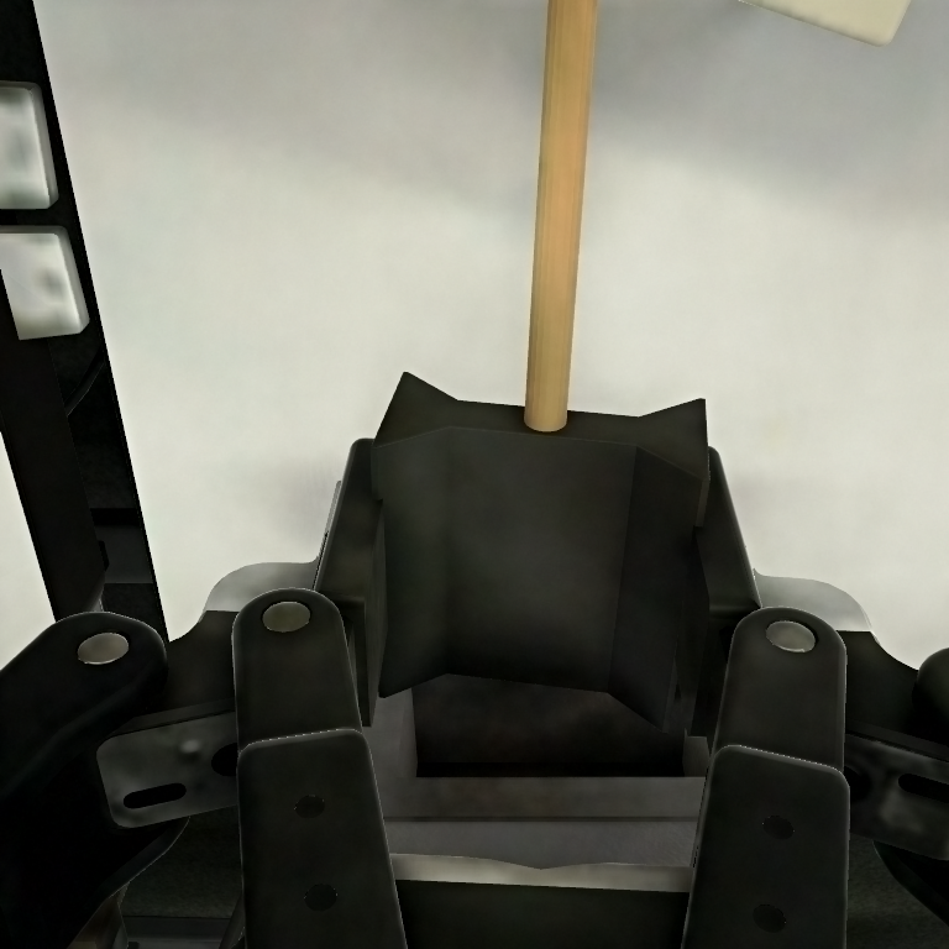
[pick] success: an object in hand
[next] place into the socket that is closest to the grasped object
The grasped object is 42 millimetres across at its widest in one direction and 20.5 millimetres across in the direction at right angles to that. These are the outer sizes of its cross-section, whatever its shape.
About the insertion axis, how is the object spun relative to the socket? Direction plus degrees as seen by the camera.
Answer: CW 7°
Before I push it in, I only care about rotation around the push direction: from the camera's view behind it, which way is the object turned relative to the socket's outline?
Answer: Clockwise
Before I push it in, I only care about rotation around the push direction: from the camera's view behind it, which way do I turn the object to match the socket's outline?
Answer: Counterclockwise
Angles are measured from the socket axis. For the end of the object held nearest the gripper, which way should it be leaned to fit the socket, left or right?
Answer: left
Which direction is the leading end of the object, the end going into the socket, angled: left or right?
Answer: left
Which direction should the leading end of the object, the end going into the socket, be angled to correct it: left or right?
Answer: right
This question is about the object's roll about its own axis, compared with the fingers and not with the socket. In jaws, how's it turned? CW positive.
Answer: +6°
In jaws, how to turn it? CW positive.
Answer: -6°
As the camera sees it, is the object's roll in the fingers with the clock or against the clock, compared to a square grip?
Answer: with the clock
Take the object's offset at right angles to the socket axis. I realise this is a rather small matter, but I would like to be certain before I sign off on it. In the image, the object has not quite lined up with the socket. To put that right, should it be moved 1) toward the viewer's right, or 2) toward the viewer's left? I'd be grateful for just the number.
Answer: 1
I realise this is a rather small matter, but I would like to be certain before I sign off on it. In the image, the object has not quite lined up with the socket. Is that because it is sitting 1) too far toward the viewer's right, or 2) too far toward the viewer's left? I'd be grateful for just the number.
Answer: 2
